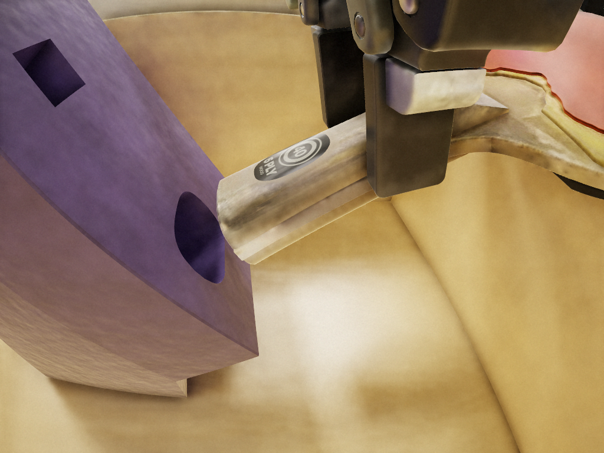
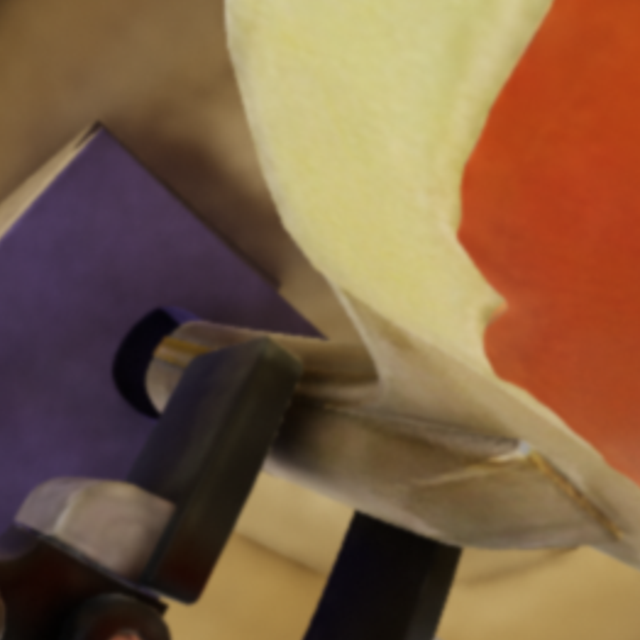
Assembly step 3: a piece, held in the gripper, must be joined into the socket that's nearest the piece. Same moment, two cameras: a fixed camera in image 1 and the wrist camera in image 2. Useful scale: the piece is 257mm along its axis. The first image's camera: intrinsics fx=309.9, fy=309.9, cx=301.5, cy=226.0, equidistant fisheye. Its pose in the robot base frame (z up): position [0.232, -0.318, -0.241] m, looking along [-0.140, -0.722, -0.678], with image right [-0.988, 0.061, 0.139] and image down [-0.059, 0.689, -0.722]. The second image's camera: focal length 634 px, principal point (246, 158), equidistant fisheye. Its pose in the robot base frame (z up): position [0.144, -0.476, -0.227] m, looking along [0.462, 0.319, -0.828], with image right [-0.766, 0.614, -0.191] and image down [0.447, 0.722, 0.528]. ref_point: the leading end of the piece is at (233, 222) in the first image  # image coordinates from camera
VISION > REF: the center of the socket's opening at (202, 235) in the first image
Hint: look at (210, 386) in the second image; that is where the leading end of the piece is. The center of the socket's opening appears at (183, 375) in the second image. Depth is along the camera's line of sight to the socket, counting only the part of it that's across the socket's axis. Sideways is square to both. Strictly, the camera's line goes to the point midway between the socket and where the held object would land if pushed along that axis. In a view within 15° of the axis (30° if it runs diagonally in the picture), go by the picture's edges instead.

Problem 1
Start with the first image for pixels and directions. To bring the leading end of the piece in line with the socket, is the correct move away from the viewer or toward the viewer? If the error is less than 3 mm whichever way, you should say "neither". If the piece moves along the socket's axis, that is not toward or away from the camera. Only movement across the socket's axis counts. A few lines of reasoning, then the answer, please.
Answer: The first image: leading end at (233, 222), socket at (202, 235)
The second image: leading end at (210, 386), socket at (183, 375)
Let g be the gap along the axis, d the offset away from the first image's camera, and s the offset downward in the first image
s ≈ 1.4 mm
In the first image it looks 11.8 mm out along the axis: 0.89 g + 0.46 d = 11.8
In the second image it looks 7.0 mm out along the axis: 0.39 g - 0.6 d + 0.7 s = 7.0
Solving: g = 13.8 mm, d = -1.1 mm
Answer: neither
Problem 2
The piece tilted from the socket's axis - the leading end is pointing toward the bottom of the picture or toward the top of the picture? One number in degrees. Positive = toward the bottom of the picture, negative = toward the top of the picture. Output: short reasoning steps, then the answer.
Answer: Leading end at (233, 222)
50 mm back along its center line: (365, 157)
If it were straight, that would be at (364, 154)
The difference has a component of 3.2 px toward the bottom of the picture
At about 3.06 px/mm, that's 3.2 / 3.06 = 1.0 mm
Its tail end leans asin(1.0 / 50) = 1° that way, so its leading end points toward the top of the picture
Answer: -1
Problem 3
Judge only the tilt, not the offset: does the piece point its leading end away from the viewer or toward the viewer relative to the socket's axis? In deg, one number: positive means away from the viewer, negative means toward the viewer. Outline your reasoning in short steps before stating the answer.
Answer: If it were straight, the piece would be seen about 69° from end-on
It's seen about 70° from end-on
Its tail end leans 70 - 69 = 1° away from the viewer, so its leading end points toward the viewer
Answer: -1
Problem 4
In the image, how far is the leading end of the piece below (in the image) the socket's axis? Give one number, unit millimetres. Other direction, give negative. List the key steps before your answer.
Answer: Leading end at (233, 222), socket at (202, 235)
Gap along the axis ≈ 13.8 mm
Pushed straight in, it lands at (202, 239)
Its miss has a component of 3.7 px toward the bottom of the picture
Scale that way ≈ 2.73 px/mm
Offset = 3.7 / 2.73 = 1.4 mm
Answer: +1.4
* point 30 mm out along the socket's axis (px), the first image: (272, 197)
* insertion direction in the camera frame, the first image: [-0.88, 0.44, 0.18]
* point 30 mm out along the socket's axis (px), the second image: (234, 396)
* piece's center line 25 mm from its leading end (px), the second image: (261, 403)
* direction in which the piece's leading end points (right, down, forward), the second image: [-0.46, 0.18, 0.87]
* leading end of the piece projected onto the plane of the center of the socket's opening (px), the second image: (189, 377)
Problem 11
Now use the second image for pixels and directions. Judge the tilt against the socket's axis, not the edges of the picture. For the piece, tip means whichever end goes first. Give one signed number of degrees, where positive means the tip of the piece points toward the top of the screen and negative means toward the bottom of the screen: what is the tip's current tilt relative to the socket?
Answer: -2
